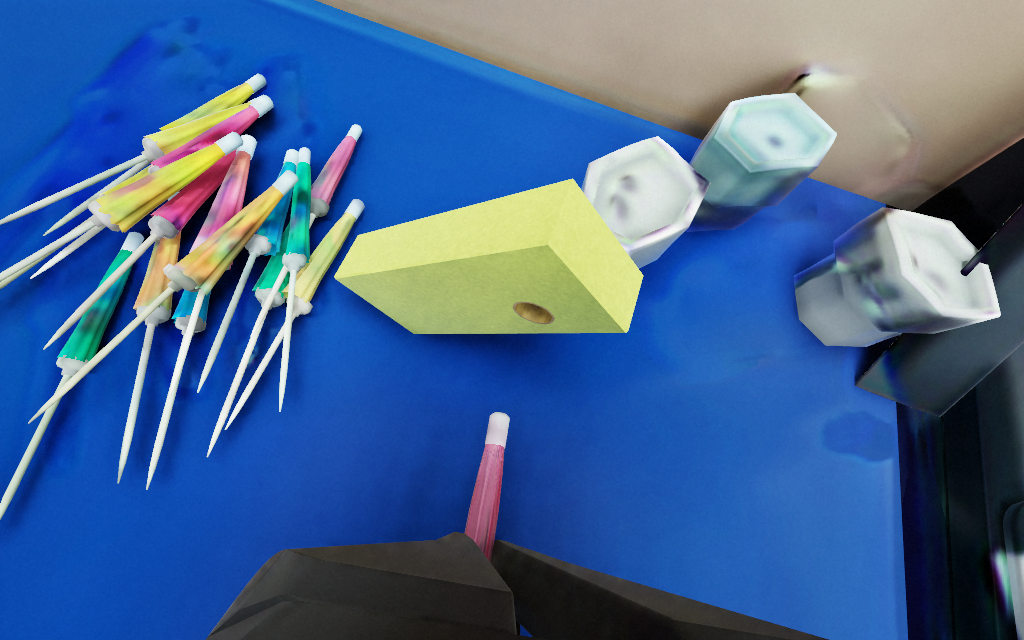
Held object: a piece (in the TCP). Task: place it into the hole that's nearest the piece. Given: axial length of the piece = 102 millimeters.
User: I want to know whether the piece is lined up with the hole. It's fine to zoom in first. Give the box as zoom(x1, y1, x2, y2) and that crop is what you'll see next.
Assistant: zoom(340, 250, 660, 570)
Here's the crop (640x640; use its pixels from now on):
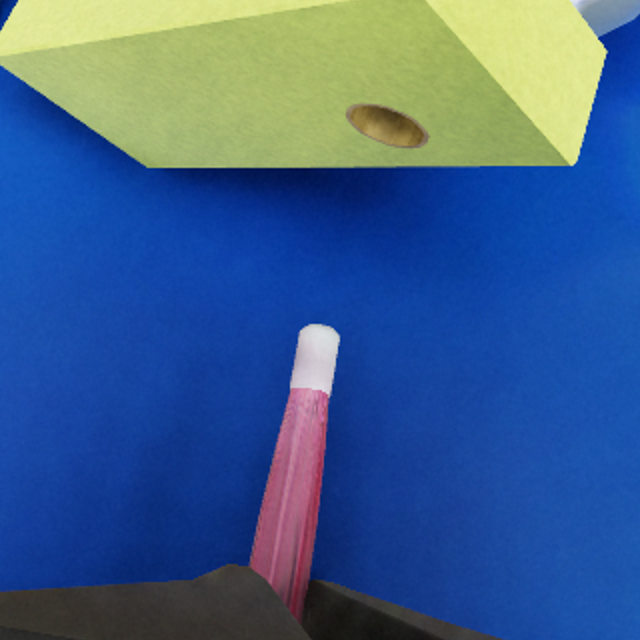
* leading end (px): (321, 327)
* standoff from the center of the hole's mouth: 29.1 mm
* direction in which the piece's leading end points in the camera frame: [0.16, -0.87, 0.46]

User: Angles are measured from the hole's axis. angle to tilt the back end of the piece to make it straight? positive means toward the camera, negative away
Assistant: -4°

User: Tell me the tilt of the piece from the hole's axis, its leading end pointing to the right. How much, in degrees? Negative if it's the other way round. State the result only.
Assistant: -10
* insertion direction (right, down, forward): [0.33, -0.86, 0.39]

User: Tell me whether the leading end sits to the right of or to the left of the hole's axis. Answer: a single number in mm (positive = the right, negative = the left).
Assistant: 1.0

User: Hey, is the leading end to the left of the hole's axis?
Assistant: no
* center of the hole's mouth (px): (386, 126)
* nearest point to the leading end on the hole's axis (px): (313, 324)
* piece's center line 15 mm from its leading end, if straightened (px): (278, 445)
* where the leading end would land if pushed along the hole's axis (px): (393, 128)
